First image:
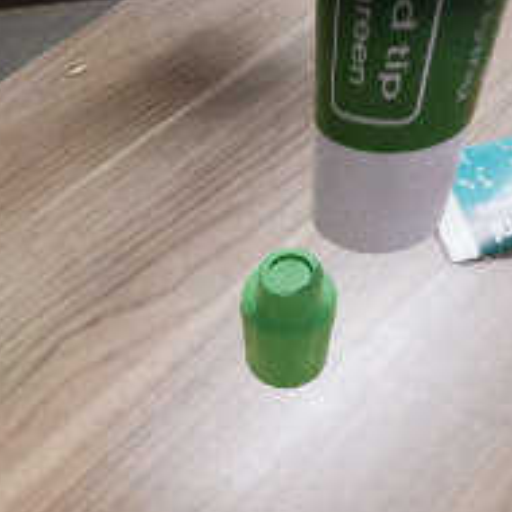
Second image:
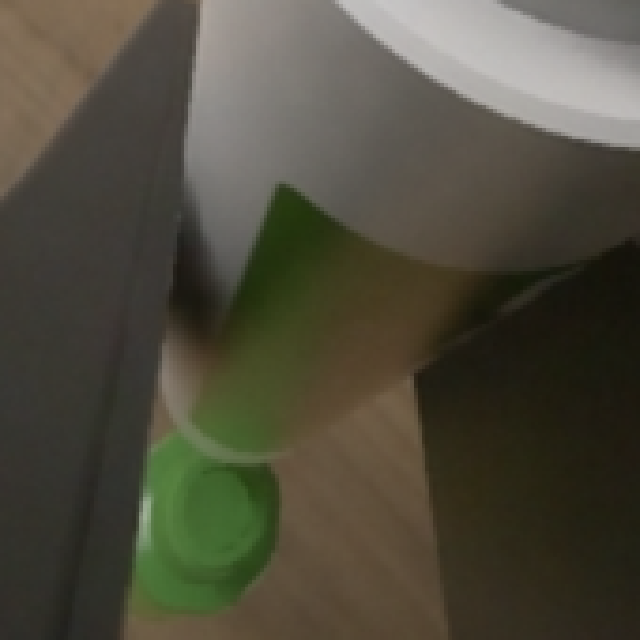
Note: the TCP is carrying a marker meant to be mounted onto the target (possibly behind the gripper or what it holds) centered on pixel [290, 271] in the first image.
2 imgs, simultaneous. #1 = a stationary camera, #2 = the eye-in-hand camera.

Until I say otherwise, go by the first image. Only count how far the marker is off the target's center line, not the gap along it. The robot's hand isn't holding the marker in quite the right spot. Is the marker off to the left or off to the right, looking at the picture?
It's off to the right.
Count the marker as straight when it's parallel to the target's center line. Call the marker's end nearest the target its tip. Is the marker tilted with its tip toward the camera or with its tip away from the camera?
It's tilted 8° with its tip toward the camera.
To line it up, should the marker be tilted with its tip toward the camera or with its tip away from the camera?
Tilt it 8° with its tip away from the camera.
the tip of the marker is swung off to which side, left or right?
right
